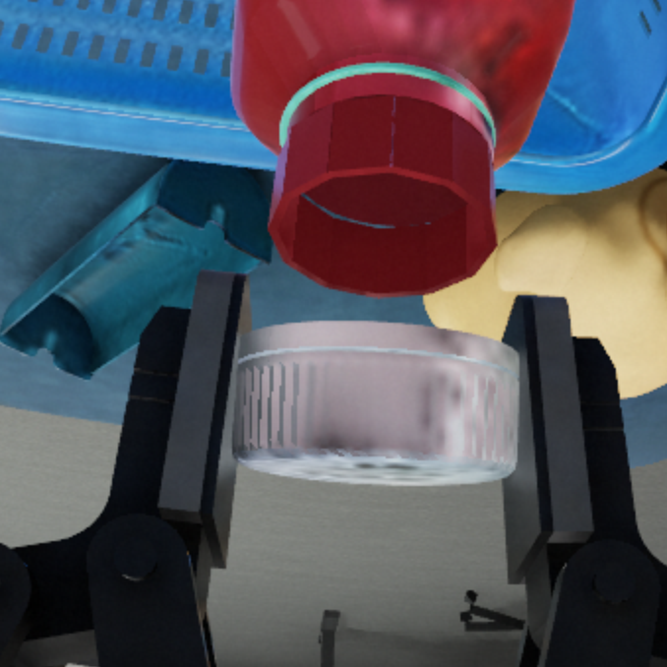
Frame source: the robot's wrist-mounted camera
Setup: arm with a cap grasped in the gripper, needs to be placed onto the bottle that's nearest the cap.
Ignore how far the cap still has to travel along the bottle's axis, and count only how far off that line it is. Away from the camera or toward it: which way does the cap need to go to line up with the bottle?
toward
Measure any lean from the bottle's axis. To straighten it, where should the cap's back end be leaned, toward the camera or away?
It should be leaned toward the camera.
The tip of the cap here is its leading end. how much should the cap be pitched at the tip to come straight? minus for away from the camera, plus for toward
-15.6°
